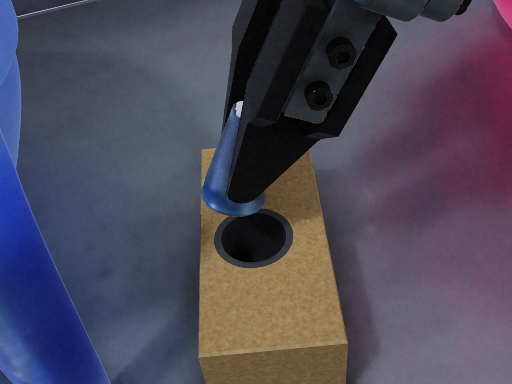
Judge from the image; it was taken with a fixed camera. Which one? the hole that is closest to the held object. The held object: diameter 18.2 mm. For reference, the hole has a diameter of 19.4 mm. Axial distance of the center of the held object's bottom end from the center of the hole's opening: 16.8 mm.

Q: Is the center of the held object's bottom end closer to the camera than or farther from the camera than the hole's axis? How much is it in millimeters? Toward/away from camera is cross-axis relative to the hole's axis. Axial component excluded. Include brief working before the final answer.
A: Leading end at [233, 194], hole at [253, 236]
Gap along the axis ≈ 16.8 mm
Pushed straight in, it lands at [239, 234]
Its miss has a component of 4.6 px farther from the camera
Scale that way ≈ 2.49 px/mm
Offset = 4.6 / 2.49 = 1.8 mm
Answer: 1.8 mm farther
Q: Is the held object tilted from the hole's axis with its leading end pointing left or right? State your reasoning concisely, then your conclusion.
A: Leading end at [233, 194]
10 mm back along its center line: [237, 166]
If it were straight, that would be at [229, 167]
The difference has a component of 8.4 px right
At about 3.73 px/mm, that's 8.4 / 3.73 = 2.3 mm
Its back end leans asin(2.3 / 10) = 13° that way, so its leading end points left
Answer: left
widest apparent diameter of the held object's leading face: 65 px
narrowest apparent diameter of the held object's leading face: 43 px
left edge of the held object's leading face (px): [200, 193]
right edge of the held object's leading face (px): [265, 195]
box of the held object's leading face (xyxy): [200, 173, 265, 216]
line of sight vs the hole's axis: 42°
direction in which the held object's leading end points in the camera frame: [-0.14, 0.74, 0.66]
